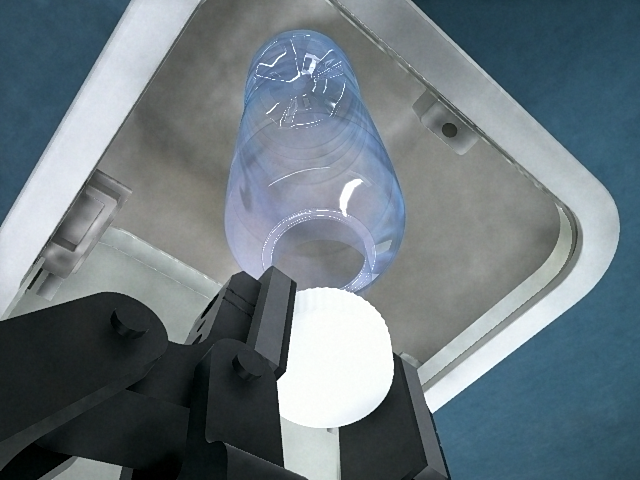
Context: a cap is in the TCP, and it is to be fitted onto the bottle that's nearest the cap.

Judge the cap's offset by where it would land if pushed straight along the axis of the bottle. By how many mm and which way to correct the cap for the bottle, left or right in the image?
1.2 mm right
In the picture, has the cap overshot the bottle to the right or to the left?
It has overshot to the left.
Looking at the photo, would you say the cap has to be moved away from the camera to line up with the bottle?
No
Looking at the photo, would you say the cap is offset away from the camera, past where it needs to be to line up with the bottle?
Yes
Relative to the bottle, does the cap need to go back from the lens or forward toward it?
Forward toward the lens, 8.3 mm.
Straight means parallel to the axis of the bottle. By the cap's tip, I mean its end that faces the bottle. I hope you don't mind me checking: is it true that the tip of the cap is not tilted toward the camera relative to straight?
Yes
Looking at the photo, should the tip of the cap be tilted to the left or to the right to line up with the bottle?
To the left.
